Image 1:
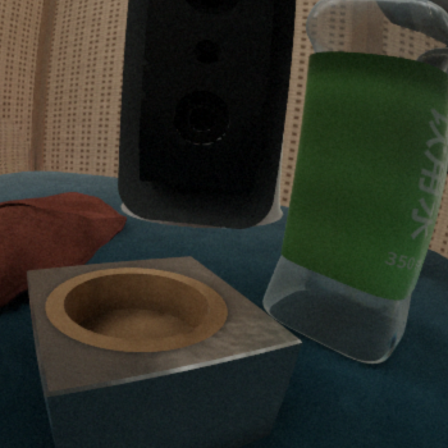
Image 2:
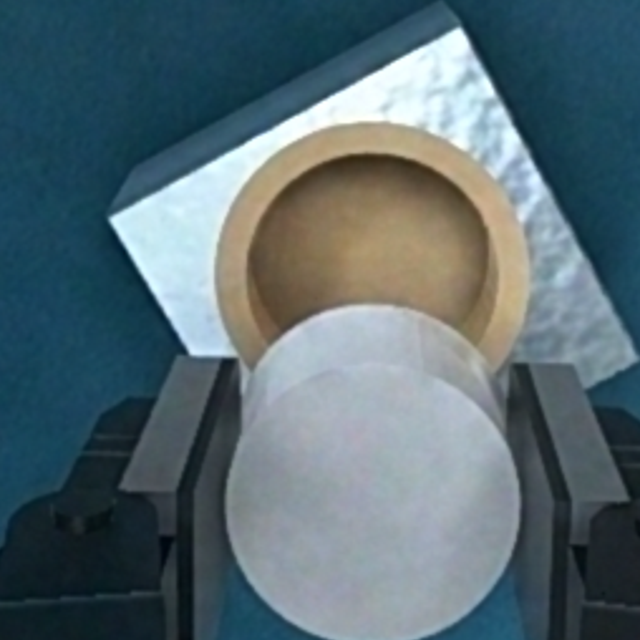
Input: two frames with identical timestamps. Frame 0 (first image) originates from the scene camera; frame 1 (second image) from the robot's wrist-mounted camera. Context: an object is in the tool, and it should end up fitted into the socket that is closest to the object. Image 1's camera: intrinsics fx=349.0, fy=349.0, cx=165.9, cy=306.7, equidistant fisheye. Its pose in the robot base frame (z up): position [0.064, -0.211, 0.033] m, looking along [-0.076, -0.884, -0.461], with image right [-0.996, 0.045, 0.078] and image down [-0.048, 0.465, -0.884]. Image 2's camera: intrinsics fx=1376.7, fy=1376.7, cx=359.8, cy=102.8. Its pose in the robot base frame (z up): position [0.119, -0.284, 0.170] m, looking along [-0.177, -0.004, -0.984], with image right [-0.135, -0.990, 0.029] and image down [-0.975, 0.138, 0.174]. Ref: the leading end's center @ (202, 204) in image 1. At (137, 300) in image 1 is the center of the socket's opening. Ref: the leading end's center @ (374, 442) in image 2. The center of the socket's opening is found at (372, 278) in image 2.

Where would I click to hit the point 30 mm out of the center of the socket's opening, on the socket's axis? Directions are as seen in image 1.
(144, 168)
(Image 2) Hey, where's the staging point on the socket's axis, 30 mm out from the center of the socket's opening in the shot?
(382, 360)
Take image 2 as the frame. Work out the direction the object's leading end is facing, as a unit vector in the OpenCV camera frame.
[0.02, -0.11, 0.99]
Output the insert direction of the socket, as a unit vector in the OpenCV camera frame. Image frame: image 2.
[-0.03, -0.17, 0.98]
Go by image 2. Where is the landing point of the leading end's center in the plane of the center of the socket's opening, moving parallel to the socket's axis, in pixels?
(367, 368)
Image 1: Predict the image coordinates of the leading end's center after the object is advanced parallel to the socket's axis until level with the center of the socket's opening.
(190, 307)
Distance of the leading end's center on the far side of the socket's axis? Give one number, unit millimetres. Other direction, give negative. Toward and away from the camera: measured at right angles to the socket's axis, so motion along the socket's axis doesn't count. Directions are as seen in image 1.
-1.4
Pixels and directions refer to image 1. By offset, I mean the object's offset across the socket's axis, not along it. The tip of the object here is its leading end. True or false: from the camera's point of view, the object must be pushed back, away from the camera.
True
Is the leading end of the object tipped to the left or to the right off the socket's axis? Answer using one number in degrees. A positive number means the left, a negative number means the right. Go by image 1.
-4
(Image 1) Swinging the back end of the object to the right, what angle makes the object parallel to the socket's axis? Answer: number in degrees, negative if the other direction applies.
4
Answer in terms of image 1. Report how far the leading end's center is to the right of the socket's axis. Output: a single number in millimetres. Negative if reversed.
12.4
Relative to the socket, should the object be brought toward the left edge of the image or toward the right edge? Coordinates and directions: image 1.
It should be brought toward the left edge.
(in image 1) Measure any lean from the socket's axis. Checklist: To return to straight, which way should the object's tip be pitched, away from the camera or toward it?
The tip should be pitched 3° toward the camera.
